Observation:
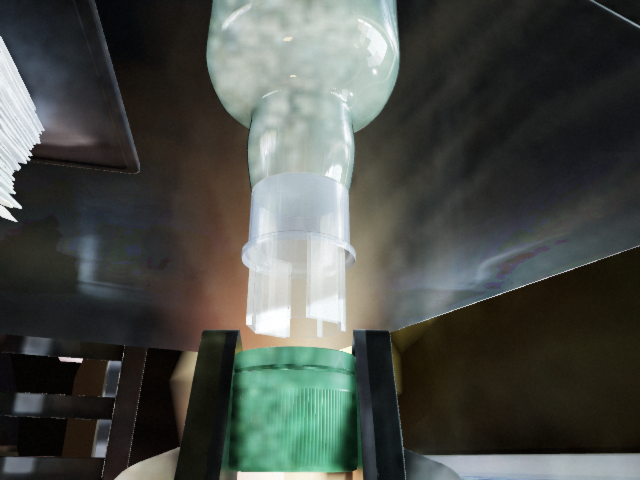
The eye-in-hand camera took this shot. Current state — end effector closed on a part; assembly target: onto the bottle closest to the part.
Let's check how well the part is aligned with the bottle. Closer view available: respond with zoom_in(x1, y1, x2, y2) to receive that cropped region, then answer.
zoom_in(210, 220, 470, 480)
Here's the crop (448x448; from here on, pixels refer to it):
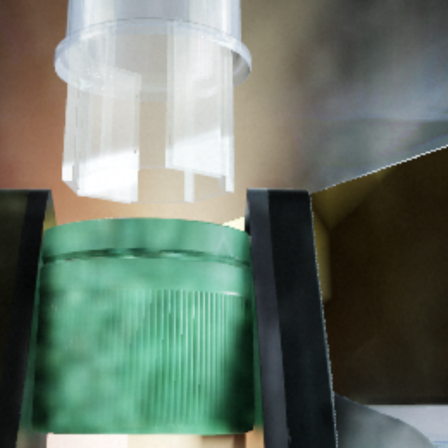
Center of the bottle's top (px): (150, 186)
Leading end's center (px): (146, 238)
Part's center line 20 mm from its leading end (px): (142, 422)
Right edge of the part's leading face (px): (252, 239)
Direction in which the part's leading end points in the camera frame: [0.00, -0.92, 0.39]
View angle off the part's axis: 80°
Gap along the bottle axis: 5.7 mm
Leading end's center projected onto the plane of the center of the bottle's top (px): (147, 191)

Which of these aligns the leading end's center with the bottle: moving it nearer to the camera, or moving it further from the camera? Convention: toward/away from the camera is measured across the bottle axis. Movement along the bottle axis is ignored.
Nearer

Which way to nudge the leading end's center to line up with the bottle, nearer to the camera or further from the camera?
Nearer
